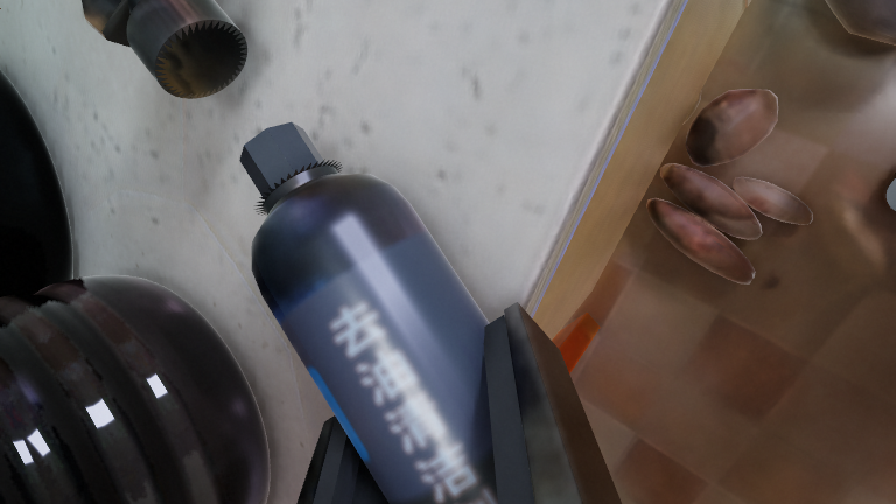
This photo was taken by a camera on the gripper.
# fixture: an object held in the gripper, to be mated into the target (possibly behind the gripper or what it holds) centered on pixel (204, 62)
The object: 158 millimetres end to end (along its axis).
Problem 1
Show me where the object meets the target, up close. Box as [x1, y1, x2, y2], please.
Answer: [20, 0, 500, 480]
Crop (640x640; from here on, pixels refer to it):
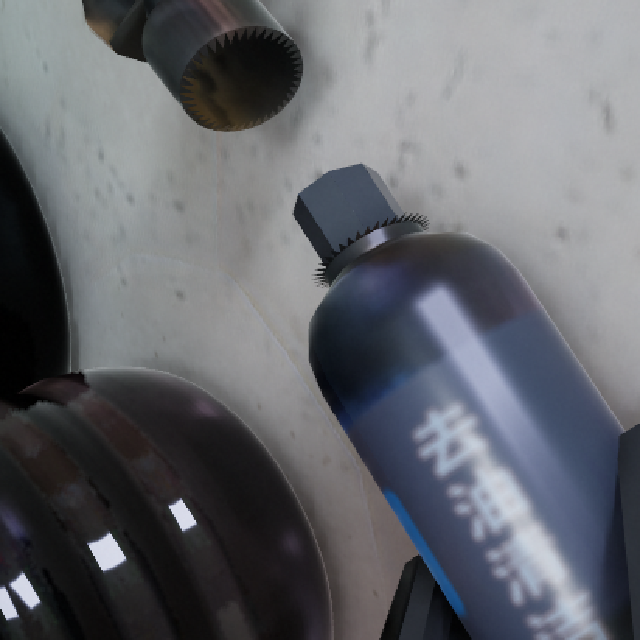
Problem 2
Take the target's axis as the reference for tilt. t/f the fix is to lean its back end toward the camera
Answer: true
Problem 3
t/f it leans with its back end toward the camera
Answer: false
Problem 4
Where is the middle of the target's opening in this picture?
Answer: (245, 82)
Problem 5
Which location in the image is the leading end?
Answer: (336, 192)
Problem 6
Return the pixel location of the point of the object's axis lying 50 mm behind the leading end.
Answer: (454, 379)
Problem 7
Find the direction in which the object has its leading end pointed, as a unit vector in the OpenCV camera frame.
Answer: [-0.55, -0.83, 0.08]
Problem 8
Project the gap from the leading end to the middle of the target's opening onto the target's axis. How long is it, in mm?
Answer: 36.2 mm
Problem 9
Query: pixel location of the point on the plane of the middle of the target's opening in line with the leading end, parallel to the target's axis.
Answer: (246, 82)
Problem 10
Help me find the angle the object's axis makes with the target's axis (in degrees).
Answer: 8 degrees
